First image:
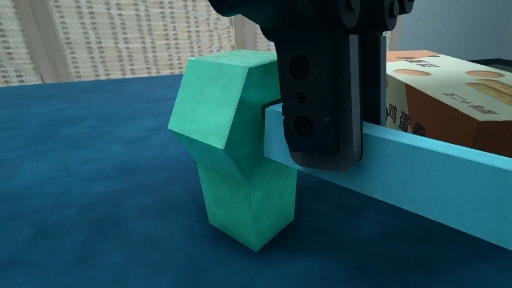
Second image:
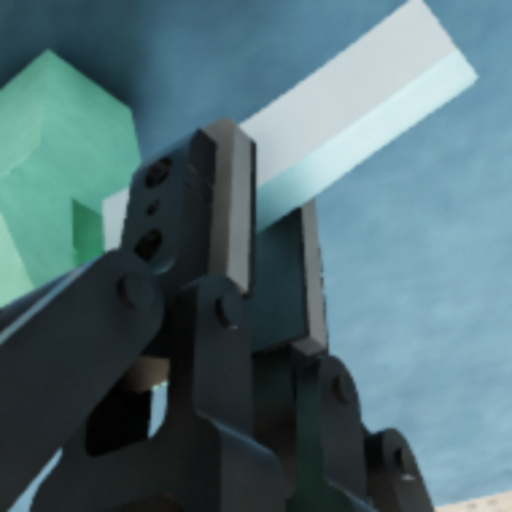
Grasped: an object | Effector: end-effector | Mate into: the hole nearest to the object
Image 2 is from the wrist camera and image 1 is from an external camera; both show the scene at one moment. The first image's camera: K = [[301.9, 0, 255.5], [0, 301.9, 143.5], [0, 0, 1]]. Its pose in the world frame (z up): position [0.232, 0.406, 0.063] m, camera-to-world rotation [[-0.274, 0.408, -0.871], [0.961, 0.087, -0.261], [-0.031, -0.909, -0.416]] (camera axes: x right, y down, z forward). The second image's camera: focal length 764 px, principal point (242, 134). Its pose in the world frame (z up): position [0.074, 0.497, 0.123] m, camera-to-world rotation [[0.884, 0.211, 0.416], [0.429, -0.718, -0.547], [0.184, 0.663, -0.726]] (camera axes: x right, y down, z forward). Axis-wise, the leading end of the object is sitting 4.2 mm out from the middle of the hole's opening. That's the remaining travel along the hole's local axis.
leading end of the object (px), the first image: (278, 127)
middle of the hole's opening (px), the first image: (275, 124)
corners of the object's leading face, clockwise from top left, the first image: (265, 107), (292, 99), (289, 144), (263, 155)
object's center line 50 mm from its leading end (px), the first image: (415, 170)
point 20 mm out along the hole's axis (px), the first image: (318, 135)
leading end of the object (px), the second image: (132, 251)
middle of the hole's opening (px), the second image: (104, 251)
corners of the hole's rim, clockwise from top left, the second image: (71, 197), (130, 232), (138, 307), (74, 274)
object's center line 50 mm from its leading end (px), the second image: (326, 112)
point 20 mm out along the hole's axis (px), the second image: (176, 200)
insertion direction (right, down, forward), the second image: [-0.77, 0.56, 0.32]
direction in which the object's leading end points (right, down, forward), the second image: [-0.77, 0.57, 0.29]
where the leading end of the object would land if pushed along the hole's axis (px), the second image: (117, 261)
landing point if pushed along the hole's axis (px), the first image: (269, 124)
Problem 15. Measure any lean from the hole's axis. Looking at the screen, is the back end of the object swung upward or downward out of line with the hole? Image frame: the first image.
downward
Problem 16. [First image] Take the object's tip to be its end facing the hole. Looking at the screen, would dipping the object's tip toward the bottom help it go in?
Yes
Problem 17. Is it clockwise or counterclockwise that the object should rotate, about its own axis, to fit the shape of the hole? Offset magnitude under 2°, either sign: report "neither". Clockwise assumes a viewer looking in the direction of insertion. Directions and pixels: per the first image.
counterclockwise
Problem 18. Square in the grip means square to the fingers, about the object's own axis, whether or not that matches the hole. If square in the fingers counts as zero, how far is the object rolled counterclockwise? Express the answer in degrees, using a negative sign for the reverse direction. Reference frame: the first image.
2
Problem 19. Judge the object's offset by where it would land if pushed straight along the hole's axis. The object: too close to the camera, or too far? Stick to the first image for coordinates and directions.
Too close
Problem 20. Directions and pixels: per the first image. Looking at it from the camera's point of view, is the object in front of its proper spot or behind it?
front
